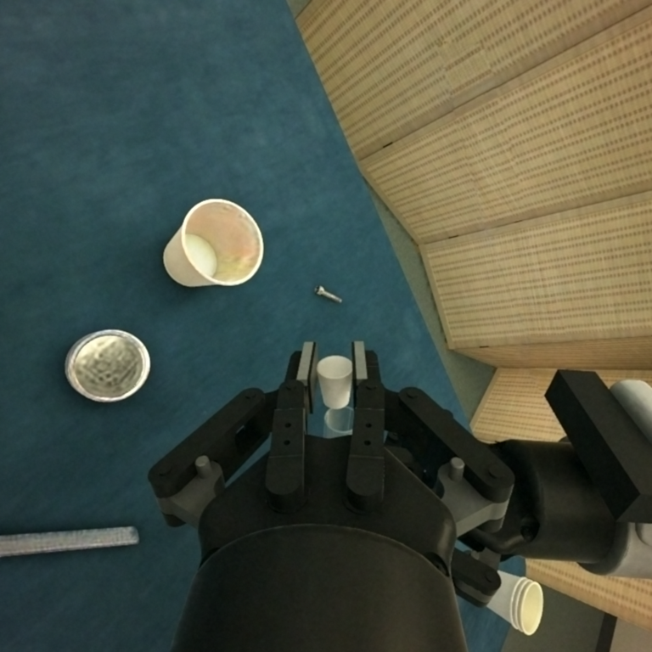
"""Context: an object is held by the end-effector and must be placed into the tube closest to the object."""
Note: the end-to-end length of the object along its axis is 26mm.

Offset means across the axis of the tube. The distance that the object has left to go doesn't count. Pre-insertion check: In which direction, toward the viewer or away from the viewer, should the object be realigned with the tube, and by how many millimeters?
Toward the viewer, 8 mm

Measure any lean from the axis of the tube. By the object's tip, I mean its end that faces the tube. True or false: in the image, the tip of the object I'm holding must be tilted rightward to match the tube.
False

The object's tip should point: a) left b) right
a

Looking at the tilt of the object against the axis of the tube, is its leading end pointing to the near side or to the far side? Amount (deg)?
Near side, 2°

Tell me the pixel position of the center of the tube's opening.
(342, 418)

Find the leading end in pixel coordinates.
(336, 400)

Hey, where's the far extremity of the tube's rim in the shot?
(343, 406)

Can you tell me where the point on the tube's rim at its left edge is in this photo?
(326, 416)

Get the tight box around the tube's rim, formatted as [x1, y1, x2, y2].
[326, 406, 357, 430]

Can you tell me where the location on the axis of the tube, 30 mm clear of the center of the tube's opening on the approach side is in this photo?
(346, 380)

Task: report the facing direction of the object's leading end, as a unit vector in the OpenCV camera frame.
[0.04, 0.84, 0.54]

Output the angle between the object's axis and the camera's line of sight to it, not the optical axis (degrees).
47°

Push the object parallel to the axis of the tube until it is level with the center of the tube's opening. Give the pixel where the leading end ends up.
(335, 407)

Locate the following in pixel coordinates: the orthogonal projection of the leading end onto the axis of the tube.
(342, 411)
